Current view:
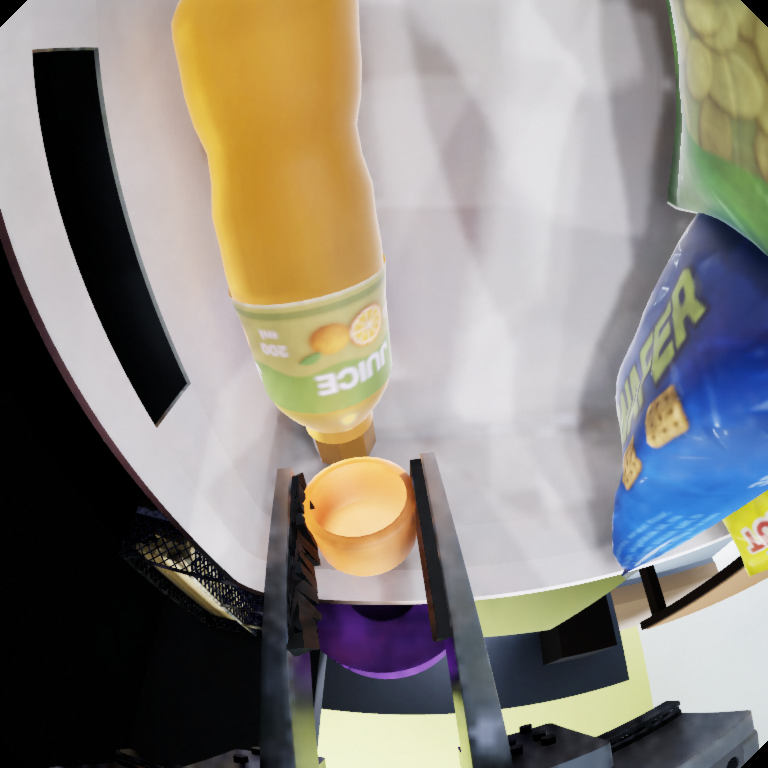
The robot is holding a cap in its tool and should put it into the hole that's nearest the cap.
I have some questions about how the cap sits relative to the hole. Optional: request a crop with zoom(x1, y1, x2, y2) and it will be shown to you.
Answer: zoom(270, 480, 480, 690)
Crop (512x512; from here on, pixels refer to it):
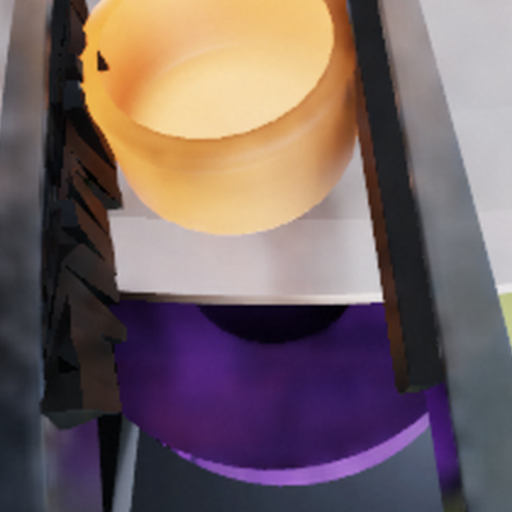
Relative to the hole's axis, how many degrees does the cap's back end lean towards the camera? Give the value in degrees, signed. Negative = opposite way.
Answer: -7
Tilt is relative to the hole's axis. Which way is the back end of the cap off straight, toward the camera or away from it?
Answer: Away from the camera, by 7°.
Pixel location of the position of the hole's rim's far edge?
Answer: (253, 182)
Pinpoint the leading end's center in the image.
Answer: (238, 136)
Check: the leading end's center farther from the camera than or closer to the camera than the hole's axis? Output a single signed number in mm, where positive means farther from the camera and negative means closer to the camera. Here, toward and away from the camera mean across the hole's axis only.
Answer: -2.3
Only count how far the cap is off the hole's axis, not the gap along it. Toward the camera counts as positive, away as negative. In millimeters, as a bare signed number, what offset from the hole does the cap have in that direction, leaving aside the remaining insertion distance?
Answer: 2.3
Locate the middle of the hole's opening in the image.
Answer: (273, 259)
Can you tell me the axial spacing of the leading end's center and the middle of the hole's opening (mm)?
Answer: 53.4 mm
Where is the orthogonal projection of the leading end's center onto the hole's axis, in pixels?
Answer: (238, 120)
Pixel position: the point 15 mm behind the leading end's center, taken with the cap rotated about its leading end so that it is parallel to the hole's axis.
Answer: (222, 75)
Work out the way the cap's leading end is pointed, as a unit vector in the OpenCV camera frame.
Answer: [0.11, 0.84, 0.53]
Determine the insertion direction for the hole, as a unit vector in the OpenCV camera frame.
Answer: [0.08, 0.78, 0.62]
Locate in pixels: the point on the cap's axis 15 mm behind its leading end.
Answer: (219, 63)
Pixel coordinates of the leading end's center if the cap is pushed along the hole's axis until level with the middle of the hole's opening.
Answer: (274, 271)
